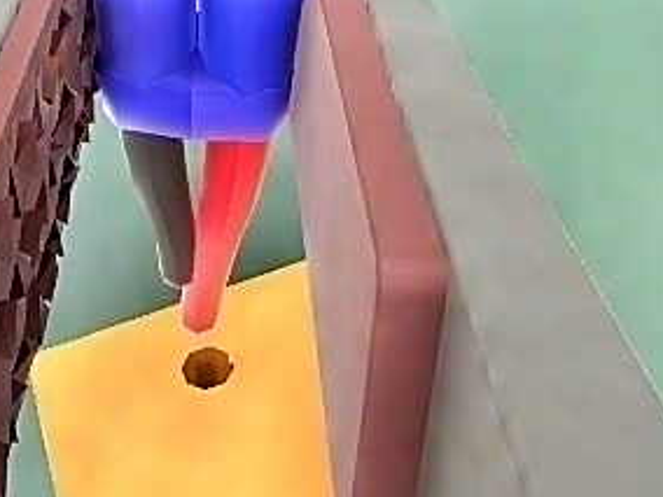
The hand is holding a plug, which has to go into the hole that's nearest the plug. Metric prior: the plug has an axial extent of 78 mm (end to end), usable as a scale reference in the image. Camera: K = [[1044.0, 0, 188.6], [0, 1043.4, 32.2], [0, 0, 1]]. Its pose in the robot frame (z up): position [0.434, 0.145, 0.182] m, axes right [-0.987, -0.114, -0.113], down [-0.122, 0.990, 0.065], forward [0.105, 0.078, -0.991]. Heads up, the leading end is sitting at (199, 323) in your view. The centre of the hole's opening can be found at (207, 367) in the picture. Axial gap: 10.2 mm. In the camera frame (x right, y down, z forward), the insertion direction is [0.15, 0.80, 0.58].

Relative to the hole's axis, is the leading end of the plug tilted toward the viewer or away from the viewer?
away
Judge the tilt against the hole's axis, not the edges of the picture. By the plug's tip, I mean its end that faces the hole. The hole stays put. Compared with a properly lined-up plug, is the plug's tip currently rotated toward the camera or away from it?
The tip is rotated 18° away from the camera.
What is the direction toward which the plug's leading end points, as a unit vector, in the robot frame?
[0.02, 0.67, -0.74]
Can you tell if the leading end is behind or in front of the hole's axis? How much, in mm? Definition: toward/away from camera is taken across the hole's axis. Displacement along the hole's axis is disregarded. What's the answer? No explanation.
in front, 0.3 mm
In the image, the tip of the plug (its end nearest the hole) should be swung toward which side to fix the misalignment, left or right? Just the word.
right
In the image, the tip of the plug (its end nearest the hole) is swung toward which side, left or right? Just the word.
left
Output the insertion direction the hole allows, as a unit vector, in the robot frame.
[-0.19, 0.82, -0.54]
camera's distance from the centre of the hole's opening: 15.7 cm
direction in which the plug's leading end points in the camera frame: [-0.01, 0.61, 0.79]
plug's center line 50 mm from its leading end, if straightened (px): (132, 30)
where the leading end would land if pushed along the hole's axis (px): (209, 368)
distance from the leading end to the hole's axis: 0.4 mm
